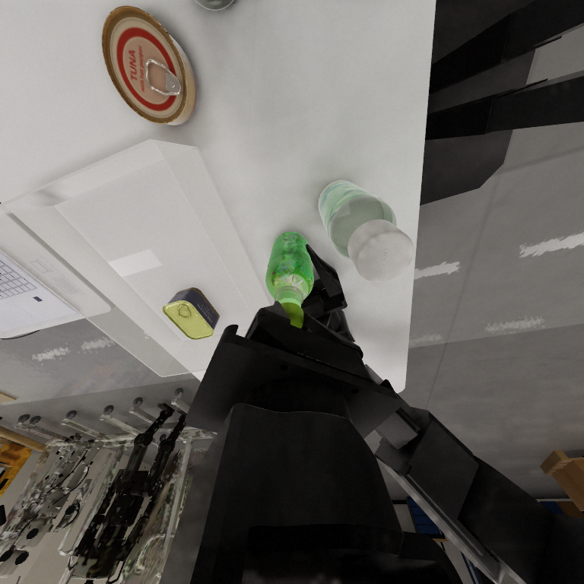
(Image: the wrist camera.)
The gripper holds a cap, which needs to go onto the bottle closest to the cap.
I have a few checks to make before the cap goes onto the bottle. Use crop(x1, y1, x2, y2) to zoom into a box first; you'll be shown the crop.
crop(240, 250, 340, 350)
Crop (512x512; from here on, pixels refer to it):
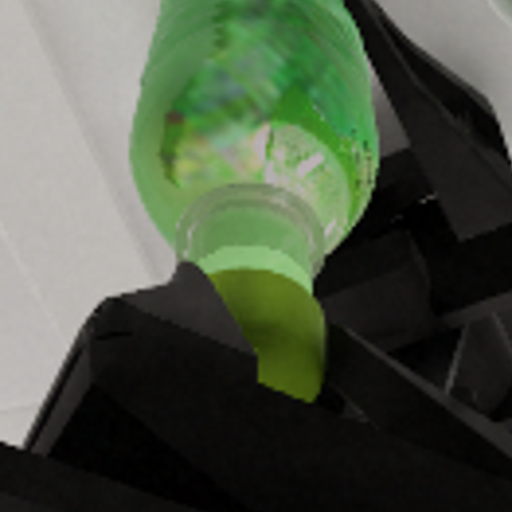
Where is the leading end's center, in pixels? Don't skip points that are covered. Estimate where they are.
[248, 327]
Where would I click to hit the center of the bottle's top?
[248, 295]
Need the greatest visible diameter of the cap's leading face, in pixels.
154 px
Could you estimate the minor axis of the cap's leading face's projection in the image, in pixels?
113 px
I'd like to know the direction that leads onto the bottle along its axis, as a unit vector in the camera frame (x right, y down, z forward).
[0.02, -0.59, 0.81]
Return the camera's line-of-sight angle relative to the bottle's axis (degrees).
41°
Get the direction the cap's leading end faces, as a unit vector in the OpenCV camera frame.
[0.03, -0.59, 0.81]
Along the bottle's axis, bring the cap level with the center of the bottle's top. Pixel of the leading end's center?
[249, 302]
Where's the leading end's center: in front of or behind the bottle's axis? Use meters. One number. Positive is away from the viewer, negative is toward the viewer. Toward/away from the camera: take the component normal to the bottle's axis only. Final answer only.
0.002
